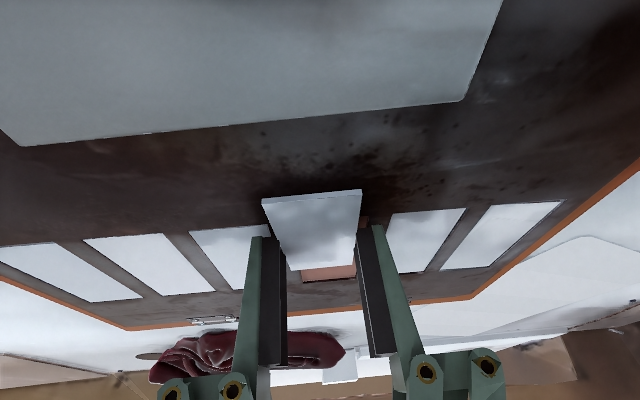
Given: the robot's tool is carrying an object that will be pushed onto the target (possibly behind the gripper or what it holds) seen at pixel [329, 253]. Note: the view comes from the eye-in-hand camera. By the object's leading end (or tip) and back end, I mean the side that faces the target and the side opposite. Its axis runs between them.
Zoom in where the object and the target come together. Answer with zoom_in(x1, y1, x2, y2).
zoom_in(120, 20, 480, 380)
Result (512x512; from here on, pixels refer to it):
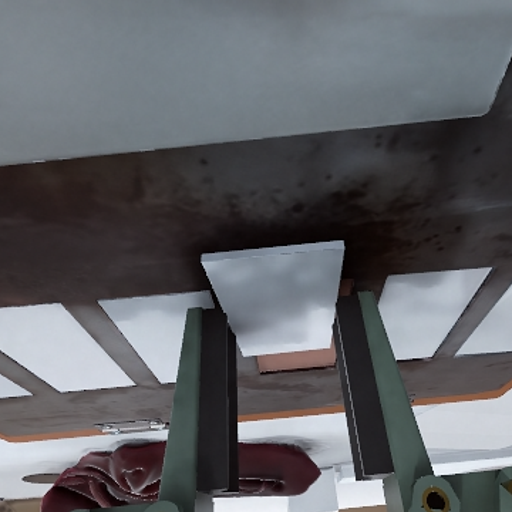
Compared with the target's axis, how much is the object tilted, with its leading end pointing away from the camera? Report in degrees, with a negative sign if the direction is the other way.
-5
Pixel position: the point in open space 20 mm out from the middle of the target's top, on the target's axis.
(303,381)
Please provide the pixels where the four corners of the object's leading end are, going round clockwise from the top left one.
(201,254), (343,240), (329,342), (243,351)
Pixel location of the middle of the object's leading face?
(281,309)
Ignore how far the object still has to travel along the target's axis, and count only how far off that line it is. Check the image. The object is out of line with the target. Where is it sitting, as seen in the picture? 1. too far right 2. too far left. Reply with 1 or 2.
2
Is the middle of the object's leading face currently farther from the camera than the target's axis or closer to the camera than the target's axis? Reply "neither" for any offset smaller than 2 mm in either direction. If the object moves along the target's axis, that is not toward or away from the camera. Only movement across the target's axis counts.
closer
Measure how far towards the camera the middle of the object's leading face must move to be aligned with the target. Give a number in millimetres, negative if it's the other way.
-29
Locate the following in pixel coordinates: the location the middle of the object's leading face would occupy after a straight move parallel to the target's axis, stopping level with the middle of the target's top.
(279,294)
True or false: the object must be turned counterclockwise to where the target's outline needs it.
False
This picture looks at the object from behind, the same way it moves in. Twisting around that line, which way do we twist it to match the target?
Clockwise.
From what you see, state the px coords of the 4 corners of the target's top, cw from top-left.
(241,281), (354,272), (335,364), (259,371)
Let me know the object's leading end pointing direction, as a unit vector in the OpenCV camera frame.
[-0.09, -0.85, 0.52]
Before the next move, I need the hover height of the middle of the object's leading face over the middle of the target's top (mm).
6 mm
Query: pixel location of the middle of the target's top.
(297,331)
